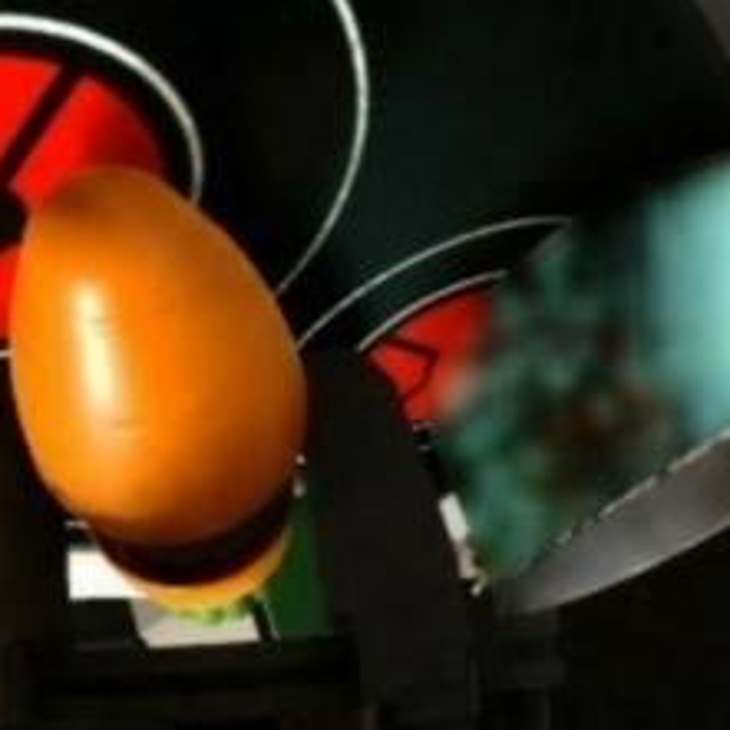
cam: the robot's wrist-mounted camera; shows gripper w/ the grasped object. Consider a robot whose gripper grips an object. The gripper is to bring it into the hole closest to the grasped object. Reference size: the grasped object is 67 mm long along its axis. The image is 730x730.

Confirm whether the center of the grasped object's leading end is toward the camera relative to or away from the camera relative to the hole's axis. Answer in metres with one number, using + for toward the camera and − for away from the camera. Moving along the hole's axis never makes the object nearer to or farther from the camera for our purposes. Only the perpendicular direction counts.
0.0023
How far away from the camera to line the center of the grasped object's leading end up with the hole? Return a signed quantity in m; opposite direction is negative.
0.0023
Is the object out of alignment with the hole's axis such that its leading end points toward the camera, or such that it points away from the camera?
away
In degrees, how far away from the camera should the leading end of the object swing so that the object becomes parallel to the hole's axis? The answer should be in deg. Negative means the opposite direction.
-2.8
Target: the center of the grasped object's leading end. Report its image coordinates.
[190, 470]
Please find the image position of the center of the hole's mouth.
[185, 485]
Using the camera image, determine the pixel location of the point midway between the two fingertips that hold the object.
[173, 393]
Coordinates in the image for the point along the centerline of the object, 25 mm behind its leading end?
[166, 401]
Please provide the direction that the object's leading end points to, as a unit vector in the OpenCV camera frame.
[0.14, 0.42, 0.90]
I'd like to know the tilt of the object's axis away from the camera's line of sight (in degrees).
22.4 deg
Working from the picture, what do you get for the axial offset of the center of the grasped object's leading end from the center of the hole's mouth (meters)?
0.0099 m
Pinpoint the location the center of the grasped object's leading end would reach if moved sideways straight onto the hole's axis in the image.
[176, 461]
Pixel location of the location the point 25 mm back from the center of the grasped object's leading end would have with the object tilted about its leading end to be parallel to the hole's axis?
[163, 394]
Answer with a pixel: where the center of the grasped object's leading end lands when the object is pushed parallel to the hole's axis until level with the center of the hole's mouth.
[198, 493]
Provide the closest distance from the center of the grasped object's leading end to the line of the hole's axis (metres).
0.0028 m
